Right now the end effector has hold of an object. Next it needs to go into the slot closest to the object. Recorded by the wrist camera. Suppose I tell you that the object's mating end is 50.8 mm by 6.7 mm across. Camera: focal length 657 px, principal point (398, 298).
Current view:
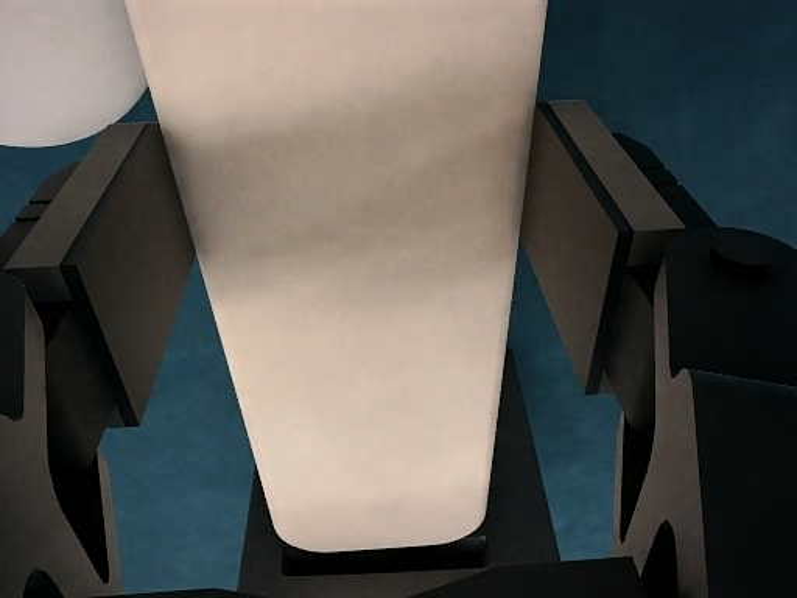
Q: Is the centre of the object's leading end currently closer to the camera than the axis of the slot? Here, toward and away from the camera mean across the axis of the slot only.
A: No

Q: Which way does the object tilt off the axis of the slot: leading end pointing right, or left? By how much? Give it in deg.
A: 0 deg

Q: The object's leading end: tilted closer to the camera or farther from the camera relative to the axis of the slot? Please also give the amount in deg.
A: Closer, 1 deg

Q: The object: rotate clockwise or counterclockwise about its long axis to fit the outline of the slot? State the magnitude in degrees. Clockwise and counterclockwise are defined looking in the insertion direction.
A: Clockwise, 2 deg

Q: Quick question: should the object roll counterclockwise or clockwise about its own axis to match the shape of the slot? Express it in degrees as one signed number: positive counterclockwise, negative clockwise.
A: -2
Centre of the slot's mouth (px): (385, 556)
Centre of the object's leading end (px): (382, 539)
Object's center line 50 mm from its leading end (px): (372, 412)
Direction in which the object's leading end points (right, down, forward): [0.02, 0.75, 0.66]
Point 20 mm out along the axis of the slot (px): (381, 515)
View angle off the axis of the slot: 27 deg
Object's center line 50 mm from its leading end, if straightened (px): (370, 414)
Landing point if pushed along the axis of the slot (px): (382, 545)
